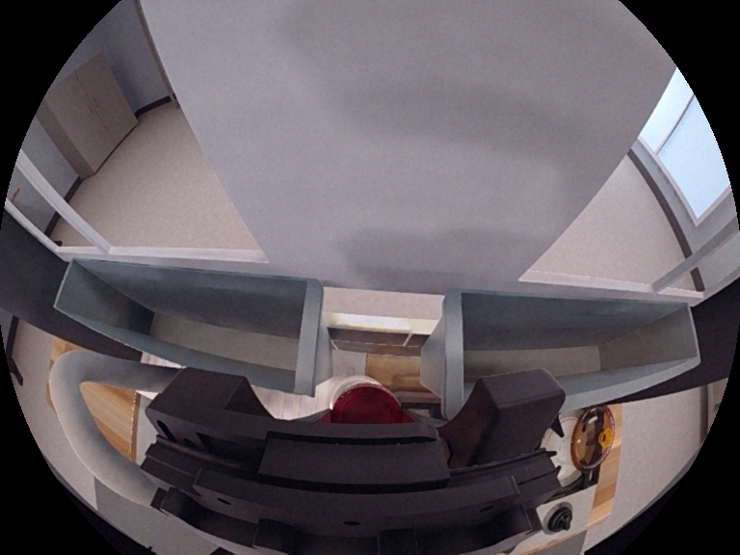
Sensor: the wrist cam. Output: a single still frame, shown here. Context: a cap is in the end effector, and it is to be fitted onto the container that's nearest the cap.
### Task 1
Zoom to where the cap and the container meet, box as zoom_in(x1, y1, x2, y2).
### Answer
zoom_in(310, 330, 460, 480)
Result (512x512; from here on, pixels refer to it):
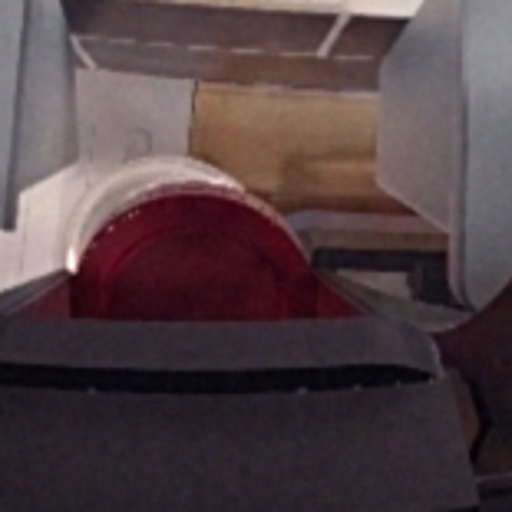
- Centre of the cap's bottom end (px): (193, 291)
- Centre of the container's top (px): (159, 258)
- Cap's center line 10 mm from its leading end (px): (193, 304)
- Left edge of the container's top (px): (65, 255)
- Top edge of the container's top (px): (160, 167)
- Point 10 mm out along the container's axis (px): (156, 260)

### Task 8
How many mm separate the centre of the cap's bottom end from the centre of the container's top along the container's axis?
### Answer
Hard to tell when looking along the axis: probably 0 to 8 mm. A look from the side would help.
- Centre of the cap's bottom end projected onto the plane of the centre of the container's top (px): (194, 289)
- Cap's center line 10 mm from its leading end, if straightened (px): (192, 295)

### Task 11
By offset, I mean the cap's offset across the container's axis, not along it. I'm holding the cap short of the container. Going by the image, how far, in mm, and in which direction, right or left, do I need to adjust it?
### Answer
7 mm, left

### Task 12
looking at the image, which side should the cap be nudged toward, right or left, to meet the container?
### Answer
left

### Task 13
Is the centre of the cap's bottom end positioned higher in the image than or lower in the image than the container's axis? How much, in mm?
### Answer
6 mm lower

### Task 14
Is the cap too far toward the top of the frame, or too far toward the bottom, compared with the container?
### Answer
Too far toward the bottom

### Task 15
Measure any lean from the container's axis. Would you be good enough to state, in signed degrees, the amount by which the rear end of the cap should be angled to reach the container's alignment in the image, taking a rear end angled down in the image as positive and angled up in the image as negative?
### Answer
-10°

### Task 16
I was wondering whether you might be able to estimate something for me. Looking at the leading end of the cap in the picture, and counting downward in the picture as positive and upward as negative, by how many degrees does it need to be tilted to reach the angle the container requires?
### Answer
+10°

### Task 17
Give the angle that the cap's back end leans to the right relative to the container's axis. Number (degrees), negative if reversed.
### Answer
1
